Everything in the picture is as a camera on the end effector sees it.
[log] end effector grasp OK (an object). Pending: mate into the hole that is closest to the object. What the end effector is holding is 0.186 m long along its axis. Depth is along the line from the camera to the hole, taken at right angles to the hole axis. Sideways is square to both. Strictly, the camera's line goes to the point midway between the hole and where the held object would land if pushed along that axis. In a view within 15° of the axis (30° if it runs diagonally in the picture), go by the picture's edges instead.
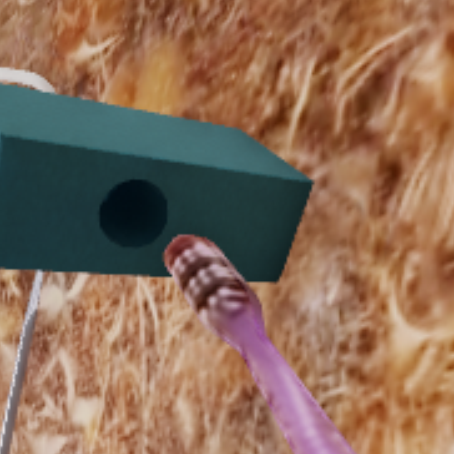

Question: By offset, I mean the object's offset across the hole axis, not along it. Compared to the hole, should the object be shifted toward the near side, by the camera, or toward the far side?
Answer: Toward the far side, 2.6 mm.

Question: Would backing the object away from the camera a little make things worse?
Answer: No

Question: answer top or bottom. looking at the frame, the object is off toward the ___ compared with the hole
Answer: top

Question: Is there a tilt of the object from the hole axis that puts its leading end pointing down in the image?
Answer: No

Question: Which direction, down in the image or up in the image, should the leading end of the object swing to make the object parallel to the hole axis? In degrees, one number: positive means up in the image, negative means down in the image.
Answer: -9

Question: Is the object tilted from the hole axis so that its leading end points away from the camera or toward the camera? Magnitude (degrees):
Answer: Away, 3 degrees

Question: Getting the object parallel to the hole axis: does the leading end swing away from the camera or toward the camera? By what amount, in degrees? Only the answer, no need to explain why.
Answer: Toward, 3 degrees

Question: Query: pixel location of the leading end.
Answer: (185, 246)

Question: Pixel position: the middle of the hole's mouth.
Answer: (134, 215)

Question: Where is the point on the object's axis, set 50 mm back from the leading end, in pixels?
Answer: (276, 383)

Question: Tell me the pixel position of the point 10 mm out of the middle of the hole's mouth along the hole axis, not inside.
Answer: (153, 233)

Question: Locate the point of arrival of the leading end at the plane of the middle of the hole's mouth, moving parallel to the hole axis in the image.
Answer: (134, 201)

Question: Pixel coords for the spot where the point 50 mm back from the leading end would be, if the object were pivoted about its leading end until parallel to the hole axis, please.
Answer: (311, 360)
